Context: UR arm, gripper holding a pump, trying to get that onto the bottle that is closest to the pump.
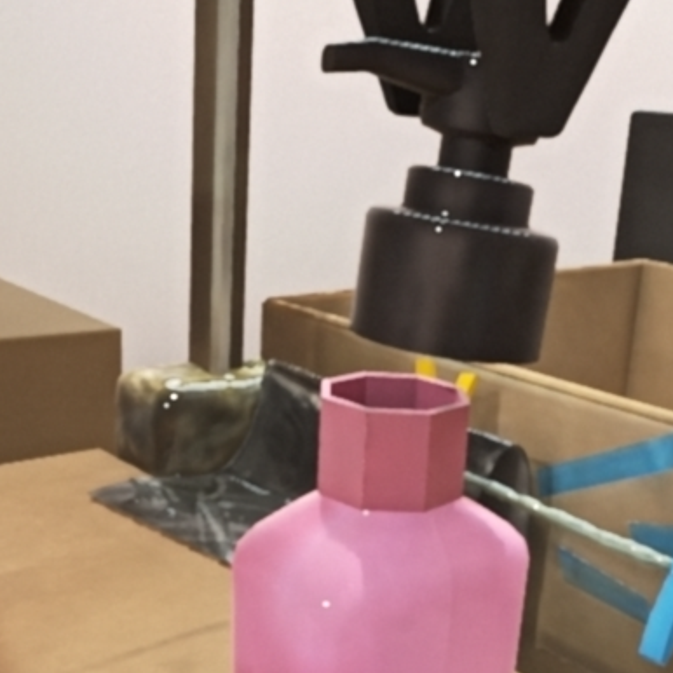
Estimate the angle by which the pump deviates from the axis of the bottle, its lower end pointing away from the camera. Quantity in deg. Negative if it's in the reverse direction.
-3

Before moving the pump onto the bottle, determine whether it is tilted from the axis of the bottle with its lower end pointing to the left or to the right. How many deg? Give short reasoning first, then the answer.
Lower end at (445,342)
30 mm back along its center line: (471,175)
If it were straight, that would be at (458,174)
The difference has a component of 13.9 px to the right
At about 5.7 px/mm, that's 13.9 / 5.7 = 2.4 mm
Its back end leans asin(2.4 / 30) = 5° that way, so its lower end points to the left
So: left, 5°

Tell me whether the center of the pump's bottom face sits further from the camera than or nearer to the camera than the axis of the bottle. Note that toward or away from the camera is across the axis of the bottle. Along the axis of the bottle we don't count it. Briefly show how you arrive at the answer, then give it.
Lower end at (445,342), bottle at (395,391)
Gap along the axis ≈ 11.7 mm
Pushed straight on, it lands at (440,403)
Its miss has a component of 7.8 px nearer to the camera
Scale that way ≈ 1.4 px/mm
Offset = 7.8 / 1.4 = 5.6 mm
So: nearer
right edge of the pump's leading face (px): (539,357)
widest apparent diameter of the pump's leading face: 192 px
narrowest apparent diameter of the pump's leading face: 31 px
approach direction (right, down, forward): [-0.09, 0.95, 0.31]
